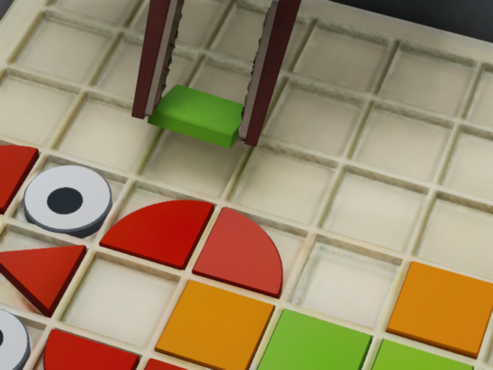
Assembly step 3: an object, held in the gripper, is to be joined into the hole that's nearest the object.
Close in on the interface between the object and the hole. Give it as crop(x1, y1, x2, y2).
crop(90, 30, 300, 240)
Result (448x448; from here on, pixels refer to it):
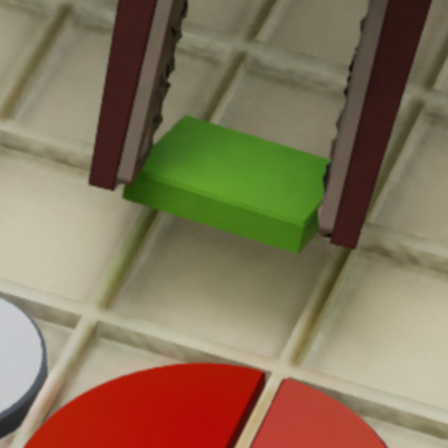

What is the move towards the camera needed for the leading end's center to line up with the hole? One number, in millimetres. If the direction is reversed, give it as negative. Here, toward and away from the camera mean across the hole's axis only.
+5.3

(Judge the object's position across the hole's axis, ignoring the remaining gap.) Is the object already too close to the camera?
No

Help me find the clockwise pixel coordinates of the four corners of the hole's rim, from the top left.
(176, 179), (346, 227), (279, 360), (103, 308)

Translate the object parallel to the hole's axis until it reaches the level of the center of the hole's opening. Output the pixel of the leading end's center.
(236, 240)

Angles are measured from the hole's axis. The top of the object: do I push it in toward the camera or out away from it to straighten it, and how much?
In toward the camera, 24 degrees

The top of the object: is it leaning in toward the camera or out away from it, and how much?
Out away from the camera, 24 degrees

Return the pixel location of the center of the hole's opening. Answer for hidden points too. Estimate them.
(226, 267)

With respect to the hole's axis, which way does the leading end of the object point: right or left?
left

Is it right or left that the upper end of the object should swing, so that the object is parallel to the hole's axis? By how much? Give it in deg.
12° left

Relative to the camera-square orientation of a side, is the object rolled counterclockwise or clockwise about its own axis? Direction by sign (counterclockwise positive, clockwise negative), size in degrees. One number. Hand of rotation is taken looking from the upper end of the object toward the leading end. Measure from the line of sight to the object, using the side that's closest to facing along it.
-12

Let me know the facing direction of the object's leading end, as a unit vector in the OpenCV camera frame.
[-0.22, 0.89, 0.40]

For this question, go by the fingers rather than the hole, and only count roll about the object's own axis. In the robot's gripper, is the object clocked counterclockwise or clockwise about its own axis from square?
clockwise

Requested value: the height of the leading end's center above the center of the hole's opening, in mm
8.9

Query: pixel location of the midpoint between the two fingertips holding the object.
(229, 199)

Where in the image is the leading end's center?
(236, 196)

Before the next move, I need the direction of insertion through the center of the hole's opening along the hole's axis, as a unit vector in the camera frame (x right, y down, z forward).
[-0.02, 0.67, 0.75]

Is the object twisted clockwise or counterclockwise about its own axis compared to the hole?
counterclockwise

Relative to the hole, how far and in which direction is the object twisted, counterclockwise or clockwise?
It's twisted 2° counterclockwise.
